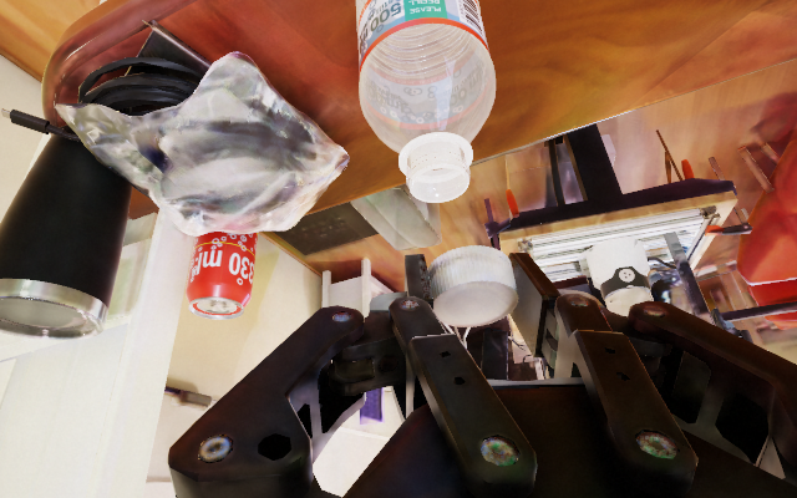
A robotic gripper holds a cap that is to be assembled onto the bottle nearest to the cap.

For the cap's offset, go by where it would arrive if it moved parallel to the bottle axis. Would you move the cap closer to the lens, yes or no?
No
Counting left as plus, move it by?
6.5 mm
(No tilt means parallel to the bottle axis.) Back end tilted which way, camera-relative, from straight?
Toward the camera.
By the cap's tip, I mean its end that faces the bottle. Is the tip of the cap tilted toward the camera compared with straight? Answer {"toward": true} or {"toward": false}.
{"toward": false}
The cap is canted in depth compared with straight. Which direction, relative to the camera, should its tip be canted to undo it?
Toward the camera
